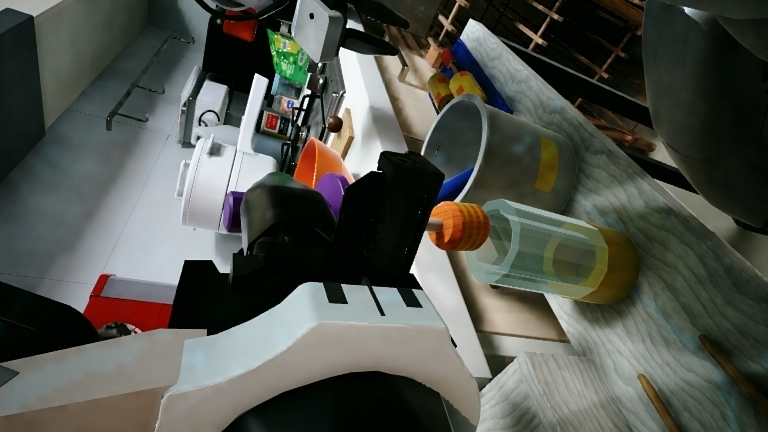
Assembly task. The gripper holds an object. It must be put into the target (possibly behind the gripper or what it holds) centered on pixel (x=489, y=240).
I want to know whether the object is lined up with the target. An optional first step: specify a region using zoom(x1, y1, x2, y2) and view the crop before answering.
zoom(400, 150, 550, 300)
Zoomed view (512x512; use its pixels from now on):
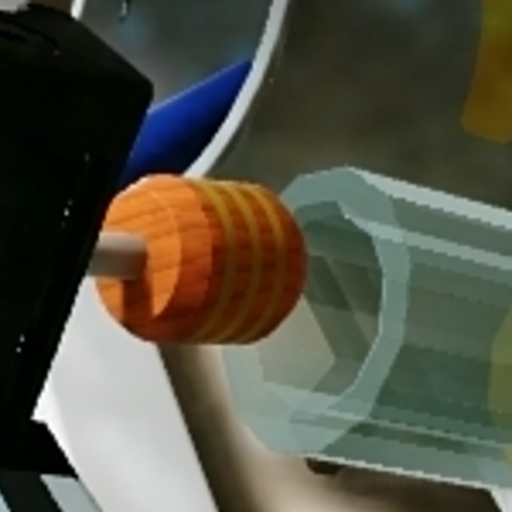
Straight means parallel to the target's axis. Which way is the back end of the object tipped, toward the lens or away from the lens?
Toward the lens
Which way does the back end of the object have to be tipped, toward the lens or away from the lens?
Away from the lens
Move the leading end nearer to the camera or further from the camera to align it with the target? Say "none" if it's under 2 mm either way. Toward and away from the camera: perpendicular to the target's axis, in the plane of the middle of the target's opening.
Nearer
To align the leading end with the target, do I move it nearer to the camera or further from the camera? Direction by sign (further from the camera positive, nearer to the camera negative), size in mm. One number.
-6.0
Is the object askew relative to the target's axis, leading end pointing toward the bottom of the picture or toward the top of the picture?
Up
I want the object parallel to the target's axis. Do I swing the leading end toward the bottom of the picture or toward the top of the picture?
Down
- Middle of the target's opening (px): (306, 309)
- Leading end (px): (259, 265)
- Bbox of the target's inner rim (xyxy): [241, 203, 380, 415]
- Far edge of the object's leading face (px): (212, 256)
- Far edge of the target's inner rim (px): (245, 294)
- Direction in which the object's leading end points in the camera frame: [0.86, 0.06, 0.51]
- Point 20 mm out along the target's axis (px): (202, 285)
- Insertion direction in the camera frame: [0.91, 0.20, 0.37]
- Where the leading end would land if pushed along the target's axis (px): (291, 273)
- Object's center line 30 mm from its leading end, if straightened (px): (99, 228)
